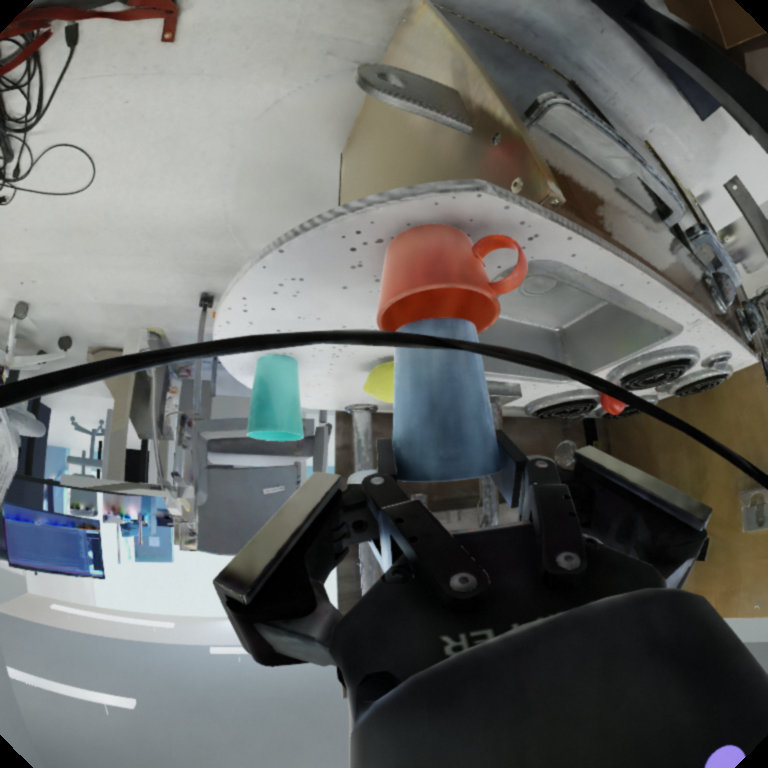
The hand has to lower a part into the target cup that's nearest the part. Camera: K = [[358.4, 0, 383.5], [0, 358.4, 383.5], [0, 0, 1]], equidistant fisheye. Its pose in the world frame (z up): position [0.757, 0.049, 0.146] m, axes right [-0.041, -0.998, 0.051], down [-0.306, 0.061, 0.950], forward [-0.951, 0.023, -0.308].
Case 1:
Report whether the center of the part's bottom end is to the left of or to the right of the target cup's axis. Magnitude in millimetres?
Left, 2.6 mm

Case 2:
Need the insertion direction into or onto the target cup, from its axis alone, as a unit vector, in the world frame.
[0.00, 0.00, -1.00]

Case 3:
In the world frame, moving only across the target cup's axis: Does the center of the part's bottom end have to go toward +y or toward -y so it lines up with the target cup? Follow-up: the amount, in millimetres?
-y, 2.6 mm

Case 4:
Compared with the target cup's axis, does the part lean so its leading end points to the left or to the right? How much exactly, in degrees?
Right, 1°

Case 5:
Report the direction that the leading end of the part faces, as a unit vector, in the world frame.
[0.17, 0.01, -0.99]

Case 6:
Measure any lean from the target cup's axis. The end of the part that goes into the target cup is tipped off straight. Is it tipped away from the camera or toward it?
toward

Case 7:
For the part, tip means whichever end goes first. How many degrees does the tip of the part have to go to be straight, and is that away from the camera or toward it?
10°, away from the camera

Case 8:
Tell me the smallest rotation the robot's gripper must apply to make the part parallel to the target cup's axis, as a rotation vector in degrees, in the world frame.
[0, 10, 0]
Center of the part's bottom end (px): [434, 329]
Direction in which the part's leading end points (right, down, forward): [-0.06, -0.99, 0.14]
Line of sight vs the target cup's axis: 63°
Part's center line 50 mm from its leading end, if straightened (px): [446, 437]
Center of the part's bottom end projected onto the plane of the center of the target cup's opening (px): [433, 320]
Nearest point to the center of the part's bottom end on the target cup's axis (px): [440, 329]
